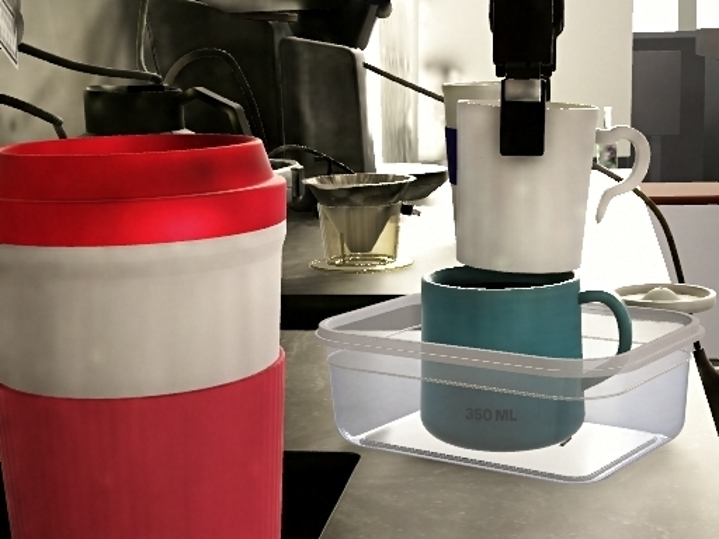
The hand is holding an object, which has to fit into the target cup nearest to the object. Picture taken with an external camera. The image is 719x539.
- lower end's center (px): (518, 262)
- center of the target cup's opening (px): (500, 275)
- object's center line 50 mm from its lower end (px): (523, 167)
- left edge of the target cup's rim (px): (427, 276)
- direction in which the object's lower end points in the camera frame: [-0.04, 0.98, 0.17]
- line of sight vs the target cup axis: 80°
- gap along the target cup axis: 4.3 mm
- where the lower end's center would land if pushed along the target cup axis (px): (518, 270)
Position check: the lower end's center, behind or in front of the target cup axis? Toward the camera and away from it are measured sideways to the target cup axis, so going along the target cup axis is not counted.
behind
